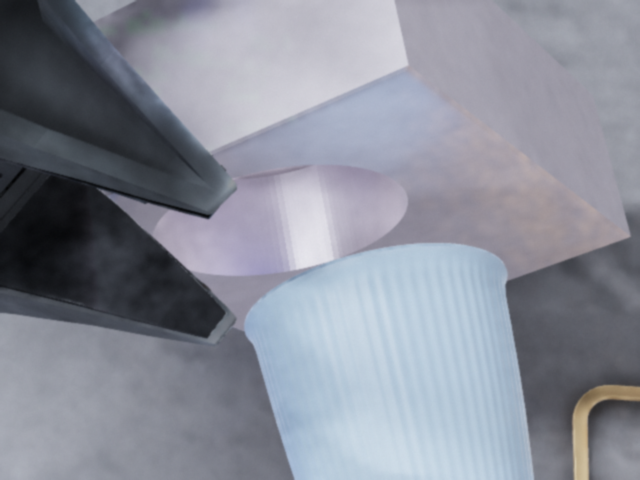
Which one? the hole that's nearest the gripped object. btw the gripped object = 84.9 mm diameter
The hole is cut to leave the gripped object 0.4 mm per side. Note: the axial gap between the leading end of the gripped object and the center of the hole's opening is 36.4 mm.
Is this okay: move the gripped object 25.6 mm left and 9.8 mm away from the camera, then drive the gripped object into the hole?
Yes. It's already straight, so go ahead.
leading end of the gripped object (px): (375, 301)
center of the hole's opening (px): (280, 224)
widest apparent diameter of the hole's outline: 258 px
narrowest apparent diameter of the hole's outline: 103 px
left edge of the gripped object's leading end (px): (244, 329)
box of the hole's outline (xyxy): [152, 164, 407, 275]
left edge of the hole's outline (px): (154, 247)
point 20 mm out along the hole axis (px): (290, 279)
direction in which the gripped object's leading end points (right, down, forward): [-0.20, -0.89, 0.40]
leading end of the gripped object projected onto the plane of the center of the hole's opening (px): (355, 198)
